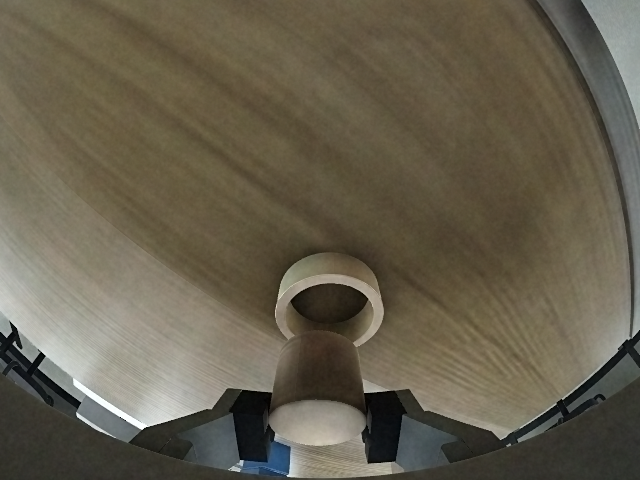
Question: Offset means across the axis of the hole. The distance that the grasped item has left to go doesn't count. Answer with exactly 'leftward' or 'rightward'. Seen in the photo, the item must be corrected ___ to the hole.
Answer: rightward

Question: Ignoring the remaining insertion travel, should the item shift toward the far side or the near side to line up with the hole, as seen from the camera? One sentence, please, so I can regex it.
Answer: It should shift toward the near side.

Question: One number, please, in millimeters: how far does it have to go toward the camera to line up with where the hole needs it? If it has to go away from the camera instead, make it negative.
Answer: +11 mm

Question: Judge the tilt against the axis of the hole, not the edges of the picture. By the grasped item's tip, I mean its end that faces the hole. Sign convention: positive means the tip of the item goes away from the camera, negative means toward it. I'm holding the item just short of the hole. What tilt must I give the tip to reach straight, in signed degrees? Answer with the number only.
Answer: -6

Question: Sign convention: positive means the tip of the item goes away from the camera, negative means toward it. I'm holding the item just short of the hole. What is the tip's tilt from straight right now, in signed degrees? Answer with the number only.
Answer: 6
